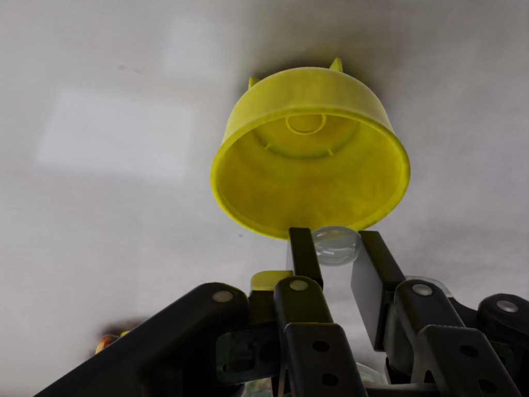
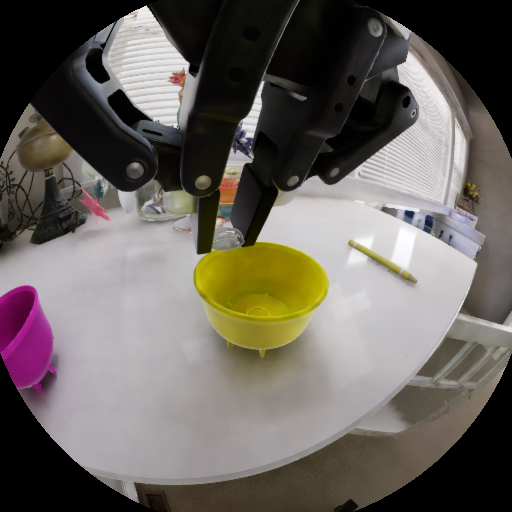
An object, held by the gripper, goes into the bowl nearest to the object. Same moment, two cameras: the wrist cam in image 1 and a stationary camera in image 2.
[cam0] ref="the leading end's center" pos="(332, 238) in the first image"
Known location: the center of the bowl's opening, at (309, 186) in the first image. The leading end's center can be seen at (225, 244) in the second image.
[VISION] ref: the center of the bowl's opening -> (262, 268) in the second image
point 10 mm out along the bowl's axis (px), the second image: (263, 248)
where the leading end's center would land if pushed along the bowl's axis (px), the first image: (332, 228)
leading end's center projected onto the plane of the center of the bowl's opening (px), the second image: (225, 252)
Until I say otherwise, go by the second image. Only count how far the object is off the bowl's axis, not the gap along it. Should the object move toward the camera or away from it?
toward
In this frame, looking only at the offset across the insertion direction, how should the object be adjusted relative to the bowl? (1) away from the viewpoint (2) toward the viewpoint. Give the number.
2
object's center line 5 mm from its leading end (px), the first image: (333, 251)
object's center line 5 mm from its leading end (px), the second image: (224, 235)
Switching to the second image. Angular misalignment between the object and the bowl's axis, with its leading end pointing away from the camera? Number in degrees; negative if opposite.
-3
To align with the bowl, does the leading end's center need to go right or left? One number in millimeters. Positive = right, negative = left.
17.4
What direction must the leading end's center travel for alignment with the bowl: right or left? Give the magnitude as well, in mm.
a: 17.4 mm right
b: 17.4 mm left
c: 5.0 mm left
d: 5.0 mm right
a
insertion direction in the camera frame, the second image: [-0.06, 0.88, 0.47]
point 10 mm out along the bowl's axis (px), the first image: (310, 212)
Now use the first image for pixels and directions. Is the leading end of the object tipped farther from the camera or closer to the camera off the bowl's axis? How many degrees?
3 degrees closer
